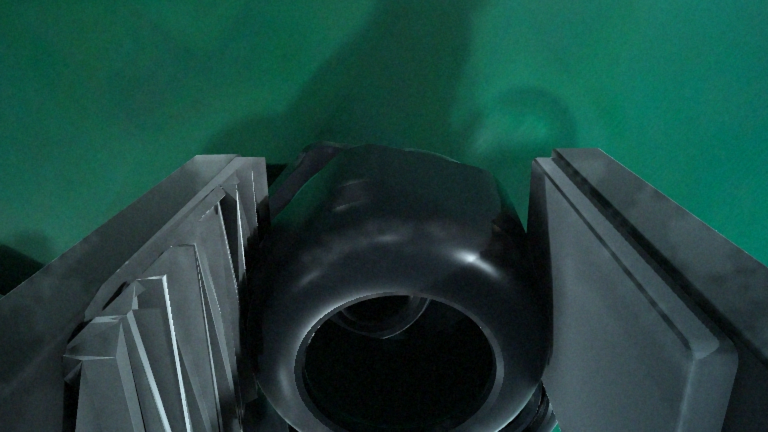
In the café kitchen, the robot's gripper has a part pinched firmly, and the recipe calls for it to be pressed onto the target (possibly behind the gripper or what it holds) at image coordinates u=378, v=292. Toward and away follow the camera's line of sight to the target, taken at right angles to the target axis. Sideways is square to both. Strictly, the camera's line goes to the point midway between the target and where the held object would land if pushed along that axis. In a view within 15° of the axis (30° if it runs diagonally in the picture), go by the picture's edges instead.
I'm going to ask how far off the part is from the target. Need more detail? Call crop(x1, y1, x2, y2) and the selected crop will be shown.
crop(200, 20, 590, 410)
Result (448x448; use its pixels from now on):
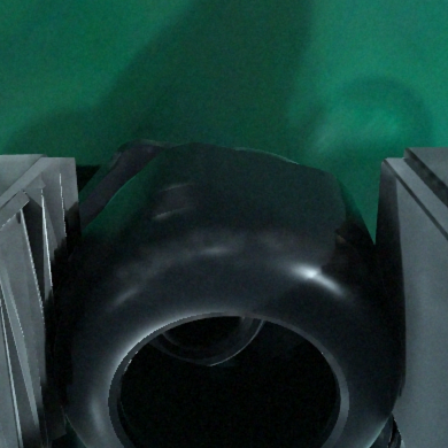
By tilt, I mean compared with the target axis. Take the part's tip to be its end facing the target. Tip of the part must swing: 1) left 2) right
1
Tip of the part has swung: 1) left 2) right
2
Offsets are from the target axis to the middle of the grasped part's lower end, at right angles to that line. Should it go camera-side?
No.
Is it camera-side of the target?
Yes.
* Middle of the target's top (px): (205, 313)
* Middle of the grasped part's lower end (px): (225, 272)
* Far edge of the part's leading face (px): (277, 367)
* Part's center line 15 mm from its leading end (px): (226, 339)
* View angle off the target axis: 32.9°
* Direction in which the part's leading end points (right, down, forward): [0.01, -0.47, 0.88]
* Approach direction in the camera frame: [-0.26, -0.36, 0.90]
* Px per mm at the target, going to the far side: 5.3
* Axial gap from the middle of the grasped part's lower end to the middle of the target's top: 9 mm
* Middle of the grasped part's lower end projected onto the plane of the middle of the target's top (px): (208, 246)
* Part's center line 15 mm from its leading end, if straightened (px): (260, 326)
